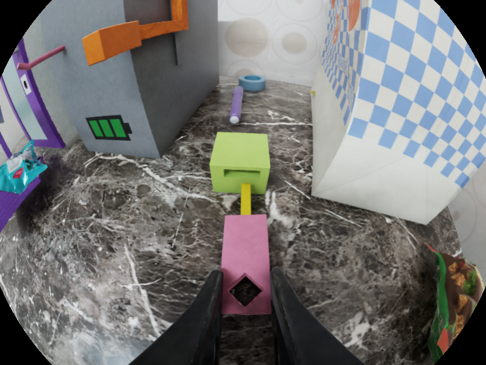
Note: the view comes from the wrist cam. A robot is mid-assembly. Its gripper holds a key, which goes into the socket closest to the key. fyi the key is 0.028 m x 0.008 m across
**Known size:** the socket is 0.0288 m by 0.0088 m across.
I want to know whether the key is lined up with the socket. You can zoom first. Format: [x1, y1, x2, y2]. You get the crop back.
[150, 150, 320, 320]
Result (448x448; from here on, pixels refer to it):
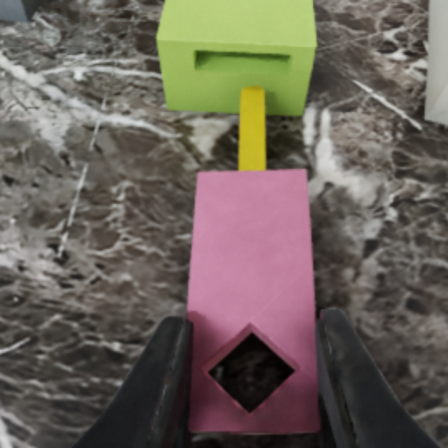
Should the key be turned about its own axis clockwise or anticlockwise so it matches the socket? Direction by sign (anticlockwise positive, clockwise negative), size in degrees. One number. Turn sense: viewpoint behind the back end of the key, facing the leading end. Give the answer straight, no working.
-5
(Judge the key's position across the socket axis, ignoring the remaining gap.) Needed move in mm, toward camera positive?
9 mm
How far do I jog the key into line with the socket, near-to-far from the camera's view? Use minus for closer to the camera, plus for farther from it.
-9 mm
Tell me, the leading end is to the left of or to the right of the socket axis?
Right
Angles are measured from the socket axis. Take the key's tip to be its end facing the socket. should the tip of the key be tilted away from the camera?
no
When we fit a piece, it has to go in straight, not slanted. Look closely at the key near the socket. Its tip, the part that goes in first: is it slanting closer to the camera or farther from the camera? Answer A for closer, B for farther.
B
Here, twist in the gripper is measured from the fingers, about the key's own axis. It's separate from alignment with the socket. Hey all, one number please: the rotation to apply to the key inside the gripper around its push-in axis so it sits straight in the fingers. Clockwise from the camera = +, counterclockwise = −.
2°
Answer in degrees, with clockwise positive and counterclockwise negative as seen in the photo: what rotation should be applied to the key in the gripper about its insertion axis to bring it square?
+2°
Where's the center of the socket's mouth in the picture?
[242, 62]
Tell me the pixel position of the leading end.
[252, 90]
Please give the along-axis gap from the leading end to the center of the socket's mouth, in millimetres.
3
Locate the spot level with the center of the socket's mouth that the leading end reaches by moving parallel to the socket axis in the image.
[253, 82]
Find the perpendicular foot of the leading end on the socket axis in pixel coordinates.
[242, 71]
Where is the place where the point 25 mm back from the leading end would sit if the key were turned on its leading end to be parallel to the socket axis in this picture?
[250, 162]
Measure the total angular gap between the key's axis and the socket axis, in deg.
4
